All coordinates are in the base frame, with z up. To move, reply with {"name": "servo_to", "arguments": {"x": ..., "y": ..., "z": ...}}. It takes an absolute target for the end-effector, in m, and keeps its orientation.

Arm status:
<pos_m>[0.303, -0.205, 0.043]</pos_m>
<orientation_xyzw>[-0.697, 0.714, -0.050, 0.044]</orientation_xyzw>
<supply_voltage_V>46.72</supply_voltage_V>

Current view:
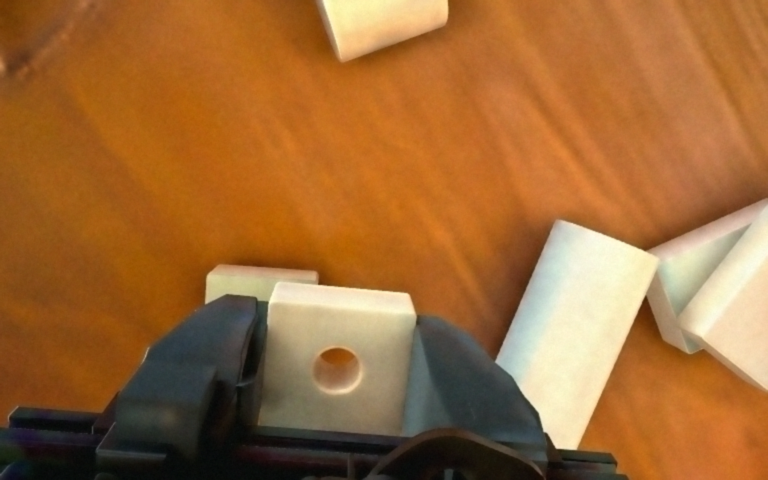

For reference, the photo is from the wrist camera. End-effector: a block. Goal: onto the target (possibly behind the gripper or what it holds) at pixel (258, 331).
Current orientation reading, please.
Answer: [-0.697, 0.714, -0.050, 0.044]
